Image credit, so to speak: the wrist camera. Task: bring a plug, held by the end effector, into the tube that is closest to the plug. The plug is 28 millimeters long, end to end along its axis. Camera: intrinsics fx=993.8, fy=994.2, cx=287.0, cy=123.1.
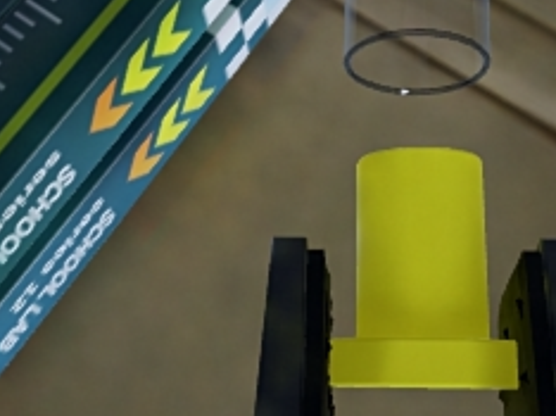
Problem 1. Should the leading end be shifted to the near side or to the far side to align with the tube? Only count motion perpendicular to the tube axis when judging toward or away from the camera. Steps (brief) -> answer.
Leading end at (419, 160), tube at (416, 66)
Gap along the axis ≈ 10.9 mm
Pushed straight in, it lands at (419, 83)
Its miss has a component of 16.9 px to the far side
Scale that way ≈ 3.18 px/mm
Offset = 16.9 / 3.18 = 5.3 mm
Answer: near side
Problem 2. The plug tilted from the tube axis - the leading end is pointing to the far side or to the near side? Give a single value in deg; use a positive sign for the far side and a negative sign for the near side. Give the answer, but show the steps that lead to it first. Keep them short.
If it were straight, the plug would be seen about 70° from end-on
It's seen about 77° from end-on
Its rear end leans 77 - 70 = 7° to the far side, so its leading end points to the near side
Answer: -7
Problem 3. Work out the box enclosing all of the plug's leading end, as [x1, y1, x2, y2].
[357, 146, 481, 173]
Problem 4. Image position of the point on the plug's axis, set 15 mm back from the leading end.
(421, 276)
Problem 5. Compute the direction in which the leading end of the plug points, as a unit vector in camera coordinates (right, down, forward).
[0.01, -0.97, 0.26]
